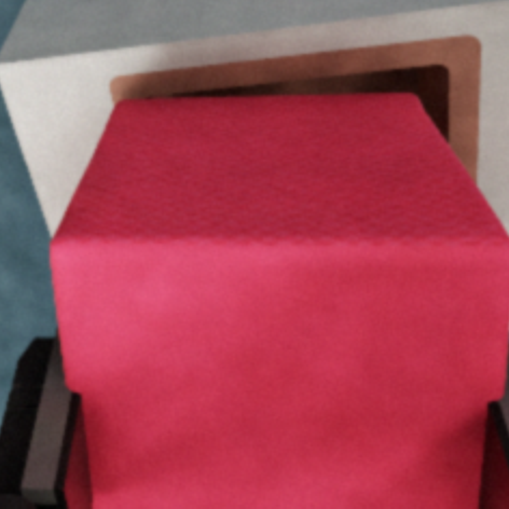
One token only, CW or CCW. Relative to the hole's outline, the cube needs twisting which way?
CCW
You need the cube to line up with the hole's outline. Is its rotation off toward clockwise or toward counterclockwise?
It's off toward clockwise.
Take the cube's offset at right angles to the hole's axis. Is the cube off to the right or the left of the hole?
It's off to the left.
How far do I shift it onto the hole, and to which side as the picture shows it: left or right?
9.9 mm to the right
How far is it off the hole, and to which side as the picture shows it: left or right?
9.9 mm to the left
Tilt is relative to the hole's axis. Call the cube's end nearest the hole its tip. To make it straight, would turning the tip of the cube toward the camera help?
Yes
